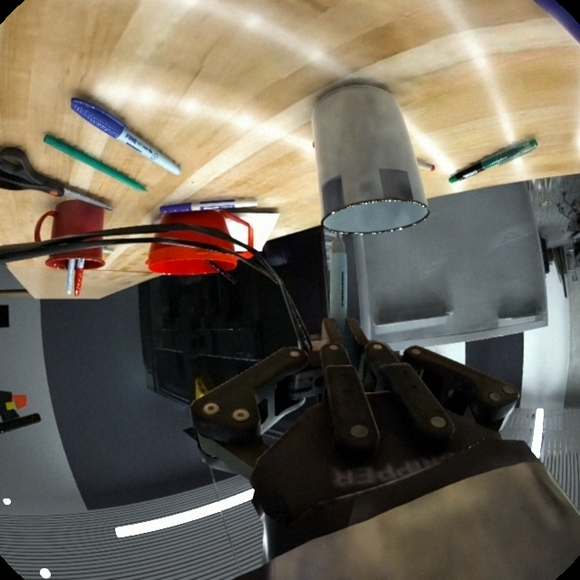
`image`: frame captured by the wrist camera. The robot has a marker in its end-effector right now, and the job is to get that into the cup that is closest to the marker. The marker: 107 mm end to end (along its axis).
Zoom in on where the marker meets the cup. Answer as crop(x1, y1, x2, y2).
crop(200, 110, 470, 380)
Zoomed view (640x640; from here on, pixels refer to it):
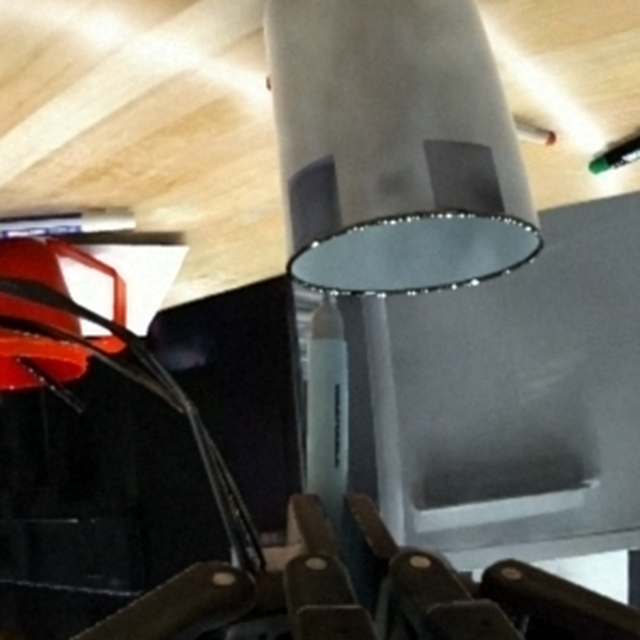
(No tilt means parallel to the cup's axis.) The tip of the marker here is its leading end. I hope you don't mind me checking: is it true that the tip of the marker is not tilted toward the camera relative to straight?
Yes
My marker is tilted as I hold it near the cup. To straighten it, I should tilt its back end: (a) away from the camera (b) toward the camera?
a
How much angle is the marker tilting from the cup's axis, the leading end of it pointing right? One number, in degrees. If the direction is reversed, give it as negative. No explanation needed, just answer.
4
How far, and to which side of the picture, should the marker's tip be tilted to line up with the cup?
4° to the left
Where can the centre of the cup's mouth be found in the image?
(415, 262)
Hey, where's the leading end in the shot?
(326, 291)
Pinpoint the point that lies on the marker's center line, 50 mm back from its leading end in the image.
(326, 474)
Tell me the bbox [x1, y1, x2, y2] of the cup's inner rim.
[292, 216, 539, 294]
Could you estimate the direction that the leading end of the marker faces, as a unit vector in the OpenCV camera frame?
[0.02, -0.99, 0.11]
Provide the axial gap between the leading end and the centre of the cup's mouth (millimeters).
6.7 mm
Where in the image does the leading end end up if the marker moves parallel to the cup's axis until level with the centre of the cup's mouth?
(323, 268)
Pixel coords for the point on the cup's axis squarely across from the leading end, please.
(418, 285)
